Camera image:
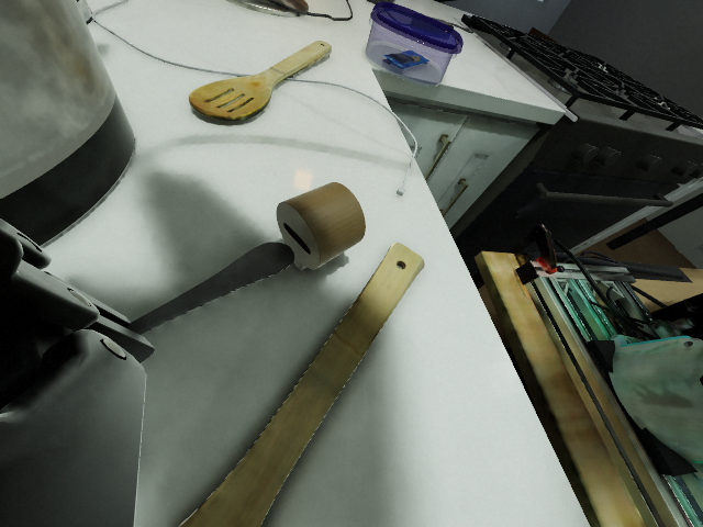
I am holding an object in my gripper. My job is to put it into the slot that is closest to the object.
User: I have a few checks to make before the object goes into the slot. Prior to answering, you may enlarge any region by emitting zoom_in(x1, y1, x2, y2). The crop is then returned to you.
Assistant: zoom_in(180, 180, 360, 360)
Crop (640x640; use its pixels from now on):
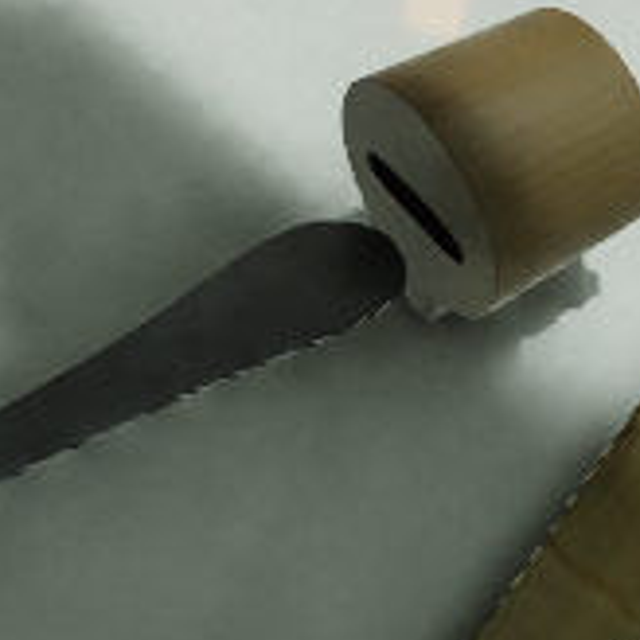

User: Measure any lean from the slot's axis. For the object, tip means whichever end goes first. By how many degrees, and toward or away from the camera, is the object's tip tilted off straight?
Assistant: 19 degrees, away from the camera.

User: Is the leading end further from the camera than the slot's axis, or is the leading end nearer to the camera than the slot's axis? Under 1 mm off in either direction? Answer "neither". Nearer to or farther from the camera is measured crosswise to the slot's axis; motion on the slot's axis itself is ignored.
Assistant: further

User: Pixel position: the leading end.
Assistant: (386, 239)

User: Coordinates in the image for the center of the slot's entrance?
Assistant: (414, 205)

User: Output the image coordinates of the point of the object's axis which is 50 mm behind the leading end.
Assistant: (115, 389)

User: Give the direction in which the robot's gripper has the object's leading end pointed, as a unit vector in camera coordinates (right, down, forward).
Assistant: [0.50, -0.44, 0.75]

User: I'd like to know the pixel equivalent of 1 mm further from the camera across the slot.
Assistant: 2.2

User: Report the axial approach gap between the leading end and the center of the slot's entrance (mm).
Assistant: 5.1 mm

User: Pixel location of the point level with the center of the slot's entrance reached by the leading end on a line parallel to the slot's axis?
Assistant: (410, 226)

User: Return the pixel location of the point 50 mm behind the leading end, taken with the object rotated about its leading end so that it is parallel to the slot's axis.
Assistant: (90, 393)
